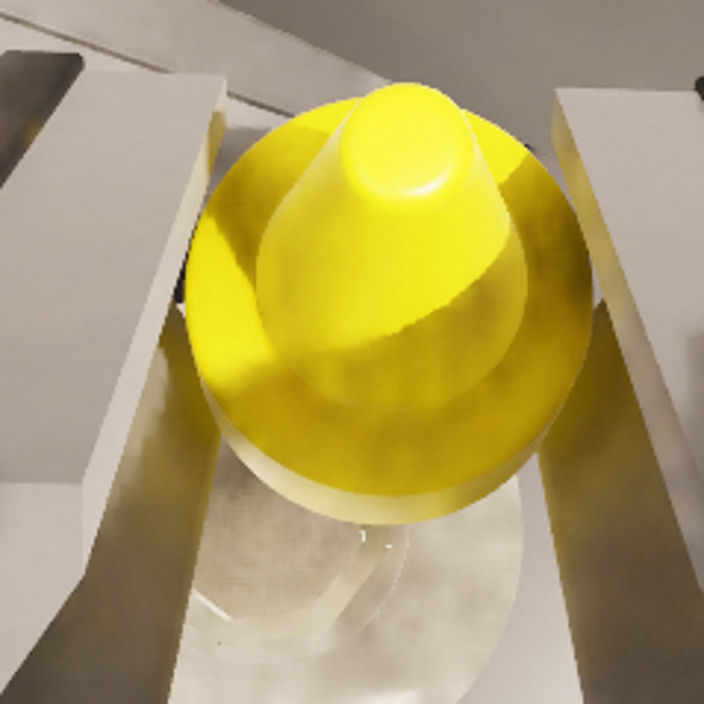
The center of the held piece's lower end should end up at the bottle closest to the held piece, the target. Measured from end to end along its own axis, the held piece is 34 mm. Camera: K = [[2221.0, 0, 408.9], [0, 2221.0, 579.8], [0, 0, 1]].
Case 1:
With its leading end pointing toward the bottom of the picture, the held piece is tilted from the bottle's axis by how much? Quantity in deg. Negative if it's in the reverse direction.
7

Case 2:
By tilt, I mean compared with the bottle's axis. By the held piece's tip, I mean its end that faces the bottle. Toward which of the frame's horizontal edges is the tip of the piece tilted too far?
Toward the bottom edge

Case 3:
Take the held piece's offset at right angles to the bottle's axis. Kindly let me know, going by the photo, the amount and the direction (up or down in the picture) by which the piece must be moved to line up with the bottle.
Down, 9 mm

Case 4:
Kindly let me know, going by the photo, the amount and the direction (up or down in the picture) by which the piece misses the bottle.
Up, 9 mm

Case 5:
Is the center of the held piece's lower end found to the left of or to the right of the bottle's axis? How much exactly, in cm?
Right, 0.7 cm

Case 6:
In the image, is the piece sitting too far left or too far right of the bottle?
Right

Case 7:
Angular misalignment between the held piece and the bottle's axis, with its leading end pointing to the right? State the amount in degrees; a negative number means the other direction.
0

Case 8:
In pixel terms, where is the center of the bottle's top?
(254, 509)

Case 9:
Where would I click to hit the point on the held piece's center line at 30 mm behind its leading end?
(403, 174)

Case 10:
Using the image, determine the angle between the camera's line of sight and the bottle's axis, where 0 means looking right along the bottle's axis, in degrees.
3 deg

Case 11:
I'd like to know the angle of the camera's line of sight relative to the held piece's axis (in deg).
13 deg

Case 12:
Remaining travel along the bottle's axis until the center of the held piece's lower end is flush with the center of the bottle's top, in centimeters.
Can't tell exactly when looking along the axis: about 0 to 1.1 cm. A side view would help.

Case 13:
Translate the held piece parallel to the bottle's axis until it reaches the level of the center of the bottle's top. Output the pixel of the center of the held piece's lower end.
(382, 352)

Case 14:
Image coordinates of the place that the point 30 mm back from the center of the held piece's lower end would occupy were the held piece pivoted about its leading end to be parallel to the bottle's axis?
(400, 258)
